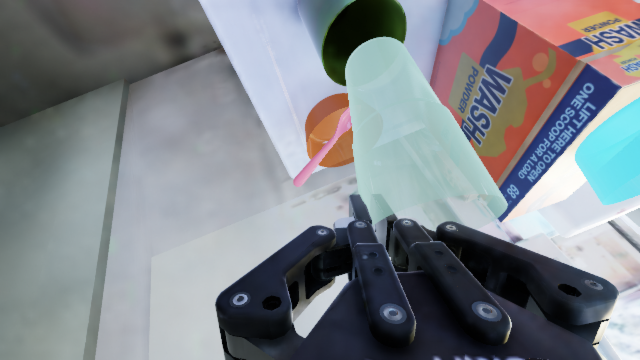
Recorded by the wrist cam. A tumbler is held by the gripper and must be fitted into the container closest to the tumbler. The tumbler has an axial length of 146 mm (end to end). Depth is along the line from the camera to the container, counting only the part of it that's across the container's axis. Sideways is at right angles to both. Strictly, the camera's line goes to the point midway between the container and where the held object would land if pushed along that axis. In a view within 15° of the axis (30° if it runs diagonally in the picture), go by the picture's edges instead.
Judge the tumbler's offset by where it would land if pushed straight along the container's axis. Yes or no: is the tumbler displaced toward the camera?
No

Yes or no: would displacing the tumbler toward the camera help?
Yes
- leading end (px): (375, 65)
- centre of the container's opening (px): (364, 45)
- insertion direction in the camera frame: [-0.32, -0.76, 0.56]
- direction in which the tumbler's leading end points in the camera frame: [-0.12, -0.85, 0.51]
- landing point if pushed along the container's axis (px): (368, 57)
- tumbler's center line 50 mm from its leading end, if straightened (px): (405, 100)
